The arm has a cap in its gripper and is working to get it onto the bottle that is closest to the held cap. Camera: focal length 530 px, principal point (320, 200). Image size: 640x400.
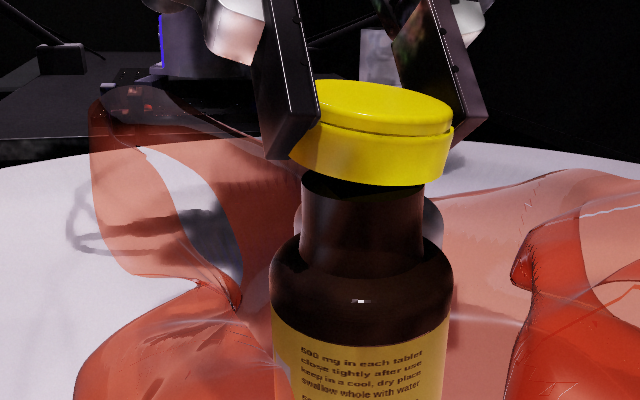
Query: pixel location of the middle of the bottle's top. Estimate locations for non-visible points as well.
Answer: (362, 178)
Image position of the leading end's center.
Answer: (363, 155)
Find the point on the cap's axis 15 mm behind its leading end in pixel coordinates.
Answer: (373, 96)
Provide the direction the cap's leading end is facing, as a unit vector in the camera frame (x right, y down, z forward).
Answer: [-0.13, 0.91, 0.39]
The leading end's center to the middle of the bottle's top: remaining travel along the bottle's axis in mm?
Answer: 6.1 mm
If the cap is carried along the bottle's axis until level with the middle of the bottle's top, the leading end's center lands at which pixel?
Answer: (362, 178)
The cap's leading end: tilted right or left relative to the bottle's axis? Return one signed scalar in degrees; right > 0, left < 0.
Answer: -7
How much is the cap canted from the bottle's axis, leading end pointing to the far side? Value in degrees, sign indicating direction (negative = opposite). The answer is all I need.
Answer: 0
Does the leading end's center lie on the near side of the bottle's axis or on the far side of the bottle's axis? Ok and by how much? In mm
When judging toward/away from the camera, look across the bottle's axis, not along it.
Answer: Far side, 0.2 mm
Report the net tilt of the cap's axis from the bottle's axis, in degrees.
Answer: 7°
